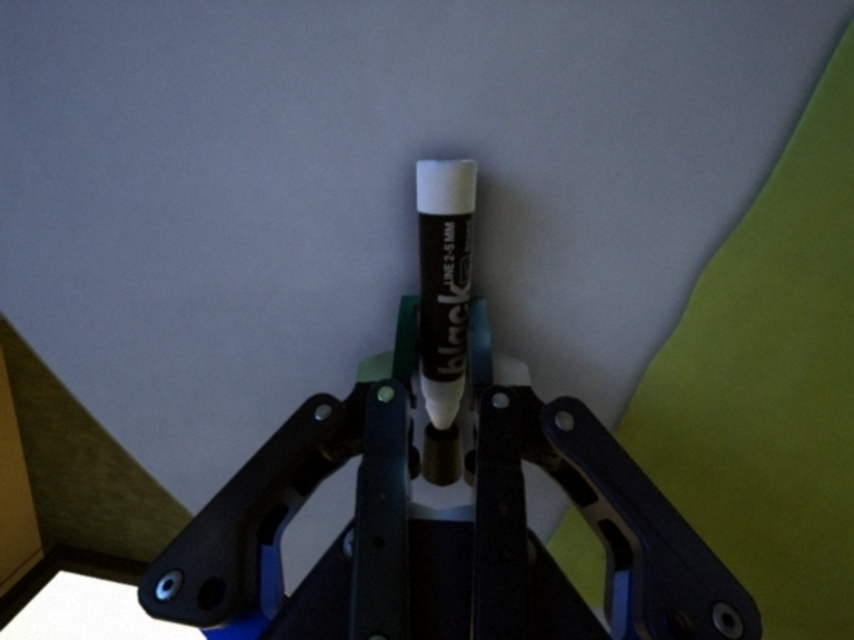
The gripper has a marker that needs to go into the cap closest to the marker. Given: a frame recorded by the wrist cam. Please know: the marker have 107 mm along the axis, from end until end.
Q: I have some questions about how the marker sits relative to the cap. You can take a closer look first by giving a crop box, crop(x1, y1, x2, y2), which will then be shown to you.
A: crop(390, 340, 520, 470)
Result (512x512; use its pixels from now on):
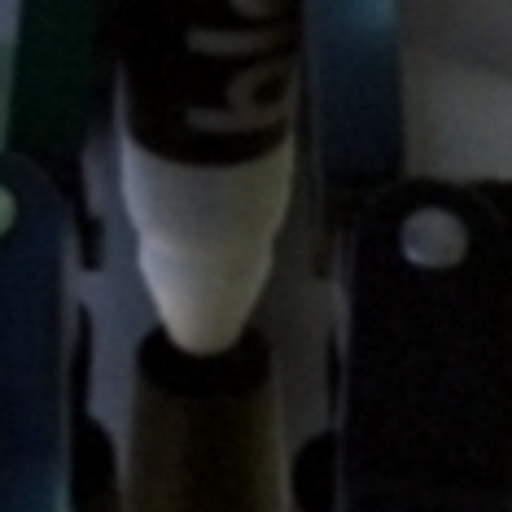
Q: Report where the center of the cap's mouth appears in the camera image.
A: (204,357)
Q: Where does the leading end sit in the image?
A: (203,328)
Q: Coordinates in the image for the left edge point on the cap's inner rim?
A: (139,355)
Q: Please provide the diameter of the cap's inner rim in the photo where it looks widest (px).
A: 129 px
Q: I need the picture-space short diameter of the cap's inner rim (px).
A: 83 px
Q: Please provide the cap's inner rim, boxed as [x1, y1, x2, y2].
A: [140, 317, 269, 400]
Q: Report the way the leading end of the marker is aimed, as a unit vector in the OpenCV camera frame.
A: [0.01, 0.90, 0.43]
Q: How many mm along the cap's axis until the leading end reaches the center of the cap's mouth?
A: 2.7 mm
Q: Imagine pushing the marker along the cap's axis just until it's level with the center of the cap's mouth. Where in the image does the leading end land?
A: (203,348)
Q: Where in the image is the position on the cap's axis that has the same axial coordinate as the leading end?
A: (204,337)
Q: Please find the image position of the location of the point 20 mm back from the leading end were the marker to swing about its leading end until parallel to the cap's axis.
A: (205,175)
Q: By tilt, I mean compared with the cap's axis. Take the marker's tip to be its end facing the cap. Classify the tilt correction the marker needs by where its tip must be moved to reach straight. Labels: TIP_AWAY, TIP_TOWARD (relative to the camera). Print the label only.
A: TIP_TOWARD
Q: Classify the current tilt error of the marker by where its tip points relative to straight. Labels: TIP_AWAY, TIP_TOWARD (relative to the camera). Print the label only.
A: TIP_AWAY
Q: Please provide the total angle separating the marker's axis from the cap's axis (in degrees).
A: 4°
